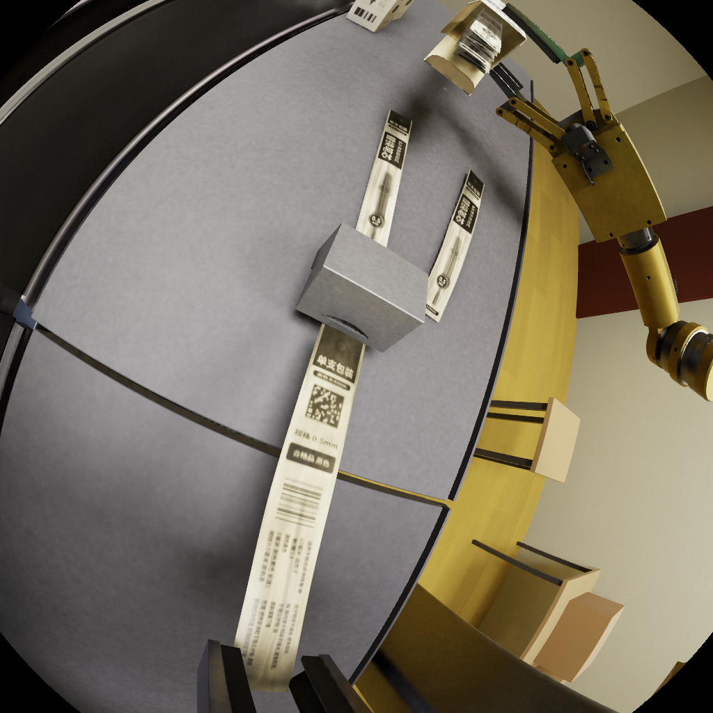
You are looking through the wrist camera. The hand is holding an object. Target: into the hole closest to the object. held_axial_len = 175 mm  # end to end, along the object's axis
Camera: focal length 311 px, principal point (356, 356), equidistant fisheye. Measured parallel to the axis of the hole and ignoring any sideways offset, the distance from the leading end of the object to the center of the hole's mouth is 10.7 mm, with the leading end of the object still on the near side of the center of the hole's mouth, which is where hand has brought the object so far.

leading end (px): (344, 333)
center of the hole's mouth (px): (346, 324)
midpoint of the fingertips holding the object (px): (265, 668)
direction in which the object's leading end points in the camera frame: [0.19, -0.81, 0.55]
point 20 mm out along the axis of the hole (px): (338, 354)
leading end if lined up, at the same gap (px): (342, 340)
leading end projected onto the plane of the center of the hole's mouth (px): (349, 318)
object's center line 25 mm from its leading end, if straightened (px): (333, 374)
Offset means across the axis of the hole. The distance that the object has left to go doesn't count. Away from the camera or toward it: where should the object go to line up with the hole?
Away from it
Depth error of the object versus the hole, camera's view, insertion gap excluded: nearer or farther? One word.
nearer
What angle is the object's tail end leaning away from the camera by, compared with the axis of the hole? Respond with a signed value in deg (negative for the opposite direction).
-1
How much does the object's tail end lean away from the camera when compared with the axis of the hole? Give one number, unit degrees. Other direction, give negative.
-1
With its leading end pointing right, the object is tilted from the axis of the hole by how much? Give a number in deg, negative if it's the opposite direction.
-1
